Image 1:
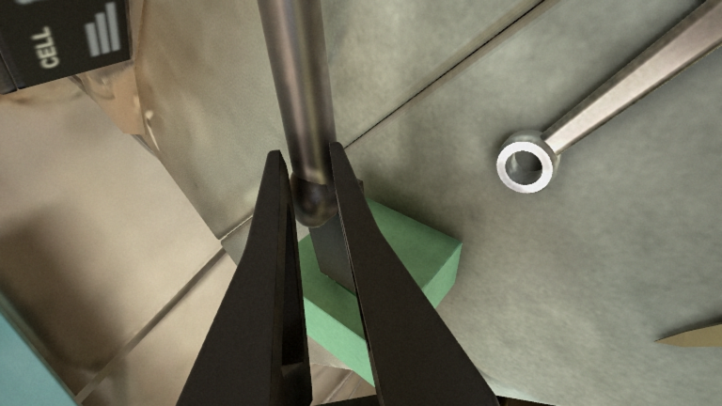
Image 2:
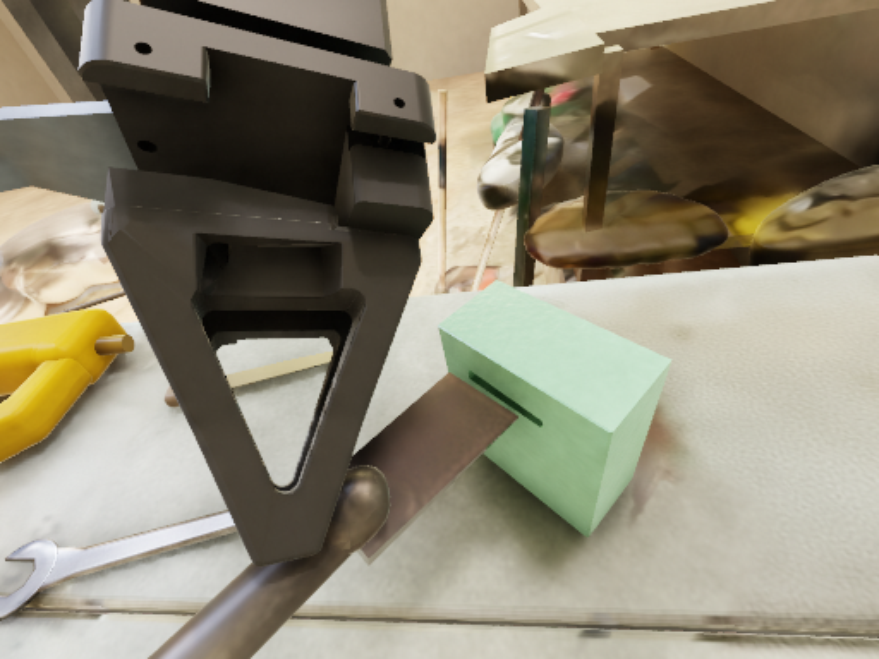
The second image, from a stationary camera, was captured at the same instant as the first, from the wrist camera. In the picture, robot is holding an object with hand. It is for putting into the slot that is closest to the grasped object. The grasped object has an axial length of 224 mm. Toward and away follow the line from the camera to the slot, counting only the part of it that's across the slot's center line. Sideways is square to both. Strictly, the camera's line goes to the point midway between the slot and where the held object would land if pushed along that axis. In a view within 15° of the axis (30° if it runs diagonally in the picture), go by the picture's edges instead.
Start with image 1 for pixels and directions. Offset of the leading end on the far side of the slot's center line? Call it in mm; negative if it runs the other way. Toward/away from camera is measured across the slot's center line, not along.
-6

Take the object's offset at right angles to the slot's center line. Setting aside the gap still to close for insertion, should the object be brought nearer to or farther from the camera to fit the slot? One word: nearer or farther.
farther
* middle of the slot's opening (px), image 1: (345, 284)
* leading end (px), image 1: (345, 286)
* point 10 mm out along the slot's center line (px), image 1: (344, 269)
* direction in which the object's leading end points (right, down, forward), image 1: [0.09, 0.78, 0.62]
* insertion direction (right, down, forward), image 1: [0.03, 0.78, 0.62]
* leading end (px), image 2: (481, 393)
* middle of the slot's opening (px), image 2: (502, 397)
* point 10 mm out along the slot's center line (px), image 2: (483, 415)
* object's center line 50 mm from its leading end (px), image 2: (368, 503)
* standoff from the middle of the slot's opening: 6 mm
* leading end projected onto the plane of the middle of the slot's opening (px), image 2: (492, 383)
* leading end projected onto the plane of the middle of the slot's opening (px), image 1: (346, 294)
